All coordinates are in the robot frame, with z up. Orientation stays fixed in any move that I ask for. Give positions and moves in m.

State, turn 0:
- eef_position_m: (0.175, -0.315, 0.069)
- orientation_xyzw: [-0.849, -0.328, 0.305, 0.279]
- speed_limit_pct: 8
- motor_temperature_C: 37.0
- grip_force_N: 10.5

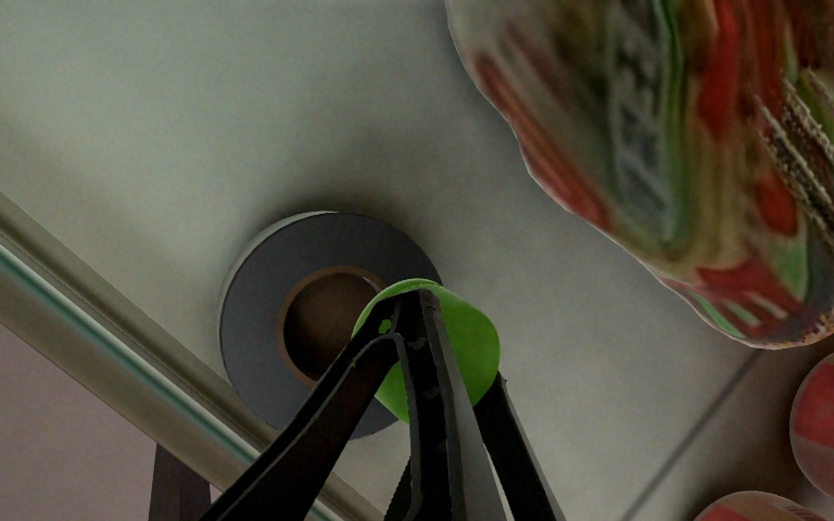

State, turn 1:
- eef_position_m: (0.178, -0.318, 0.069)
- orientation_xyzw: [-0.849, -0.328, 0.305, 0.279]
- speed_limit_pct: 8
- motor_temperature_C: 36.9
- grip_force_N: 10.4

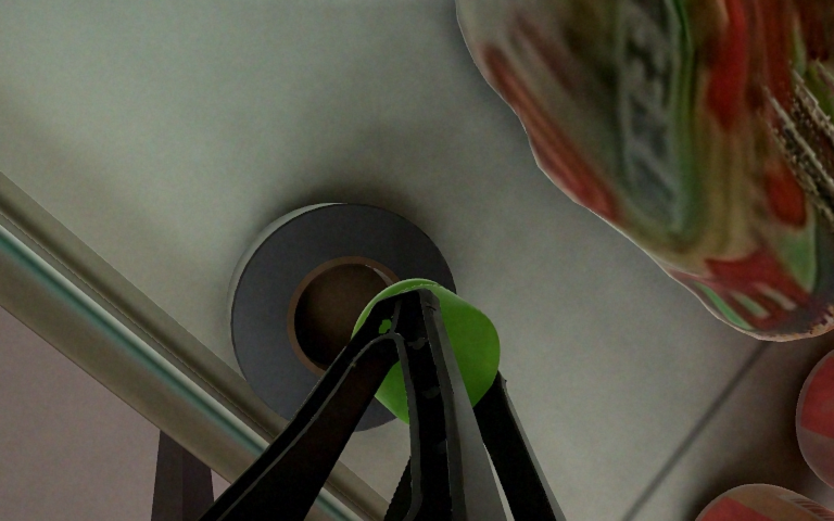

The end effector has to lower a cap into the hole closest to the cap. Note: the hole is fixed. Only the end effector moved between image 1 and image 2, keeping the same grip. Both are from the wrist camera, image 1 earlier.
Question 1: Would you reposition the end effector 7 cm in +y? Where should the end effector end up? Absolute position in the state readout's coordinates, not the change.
(0.178, -0.248, 0.069)
